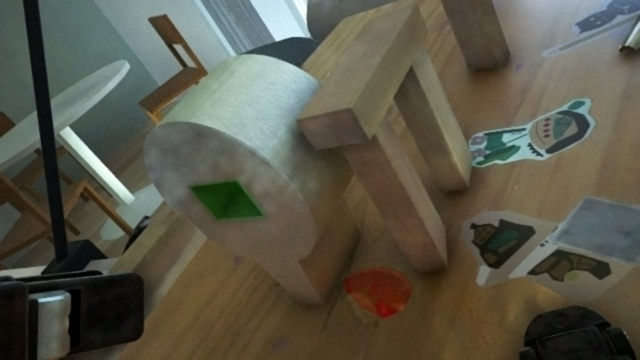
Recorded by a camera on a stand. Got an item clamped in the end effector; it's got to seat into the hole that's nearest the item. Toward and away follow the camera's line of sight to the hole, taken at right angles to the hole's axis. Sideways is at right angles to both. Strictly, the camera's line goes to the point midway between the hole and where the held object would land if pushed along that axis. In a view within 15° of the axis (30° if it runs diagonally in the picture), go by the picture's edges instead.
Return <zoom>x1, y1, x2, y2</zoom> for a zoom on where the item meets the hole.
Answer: <zoom>30, 50, 340, 360</zoom>
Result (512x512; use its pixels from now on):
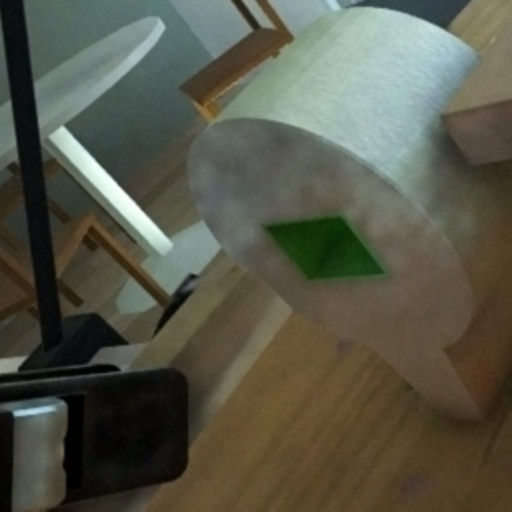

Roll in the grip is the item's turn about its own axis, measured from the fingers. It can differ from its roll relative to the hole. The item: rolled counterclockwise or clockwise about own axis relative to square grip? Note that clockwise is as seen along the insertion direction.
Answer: Counterclockwise

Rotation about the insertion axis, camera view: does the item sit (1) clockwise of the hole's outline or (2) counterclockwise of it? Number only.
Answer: 2

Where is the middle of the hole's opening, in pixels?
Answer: (324, 249)

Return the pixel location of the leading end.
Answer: (246, 295)

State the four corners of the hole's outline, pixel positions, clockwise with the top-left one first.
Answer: (265, 227), (340, 216), (385, 273), (309, 279)

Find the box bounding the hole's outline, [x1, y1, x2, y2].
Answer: [265, 216, 385, 279]

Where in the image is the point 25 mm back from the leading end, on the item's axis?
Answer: (178, 379)

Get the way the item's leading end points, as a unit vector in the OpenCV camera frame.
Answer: [0.42, -0.68, 0.60]

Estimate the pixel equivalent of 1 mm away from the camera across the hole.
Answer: 2.0

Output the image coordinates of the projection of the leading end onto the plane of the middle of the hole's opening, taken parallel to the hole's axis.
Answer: (294, 236)

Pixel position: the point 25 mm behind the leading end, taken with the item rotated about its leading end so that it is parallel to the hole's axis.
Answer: (179, 380)

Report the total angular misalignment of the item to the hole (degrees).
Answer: 0°
